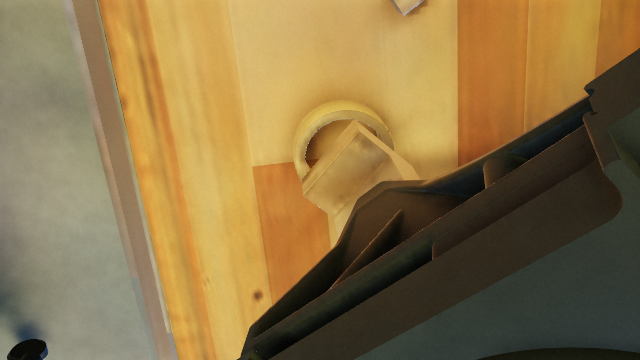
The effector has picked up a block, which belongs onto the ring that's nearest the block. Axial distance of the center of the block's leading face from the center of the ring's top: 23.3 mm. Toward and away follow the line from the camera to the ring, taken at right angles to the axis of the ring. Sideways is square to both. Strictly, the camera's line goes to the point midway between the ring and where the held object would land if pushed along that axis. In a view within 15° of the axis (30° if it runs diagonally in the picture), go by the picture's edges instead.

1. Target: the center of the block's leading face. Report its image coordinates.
x=356, y=173
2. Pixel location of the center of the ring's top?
x=345, y=158
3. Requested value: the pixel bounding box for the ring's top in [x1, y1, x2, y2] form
[295, 110, 394, 204]
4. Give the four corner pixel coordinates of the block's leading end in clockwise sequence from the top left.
x=353, y=118, x=412, y=166, x=359, y=224, x=300, y=179
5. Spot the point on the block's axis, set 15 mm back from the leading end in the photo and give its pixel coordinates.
x=362, y=188
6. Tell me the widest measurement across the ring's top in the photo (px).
101 px
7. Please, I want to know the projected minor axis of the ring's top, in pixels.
94 px
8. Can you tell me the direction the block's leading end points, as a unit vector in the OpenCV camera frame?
[-0.07, -0.36, 0.93]
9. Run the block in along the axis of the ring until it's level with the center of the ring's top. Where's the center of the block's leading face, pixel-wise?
x=348, y=152
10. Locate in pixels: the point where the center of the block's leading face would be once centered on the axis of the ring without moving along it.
x=353, y=180
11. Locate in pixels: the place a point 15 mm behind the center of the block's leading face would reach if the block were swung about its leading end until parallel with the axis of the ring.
x=363, y=189
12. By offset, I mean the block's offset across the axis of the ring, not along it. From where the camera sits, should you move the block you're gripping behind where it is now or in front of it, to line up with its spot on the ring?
Behind
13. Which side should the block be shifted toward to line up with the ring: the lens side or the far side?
the far side
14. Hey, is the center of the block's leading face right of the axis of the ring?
Yes
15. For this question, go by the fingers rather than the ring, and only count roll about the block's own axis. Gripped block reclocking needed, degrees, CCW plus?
-3°
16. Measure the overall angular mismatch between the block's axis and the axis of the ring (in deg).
1°
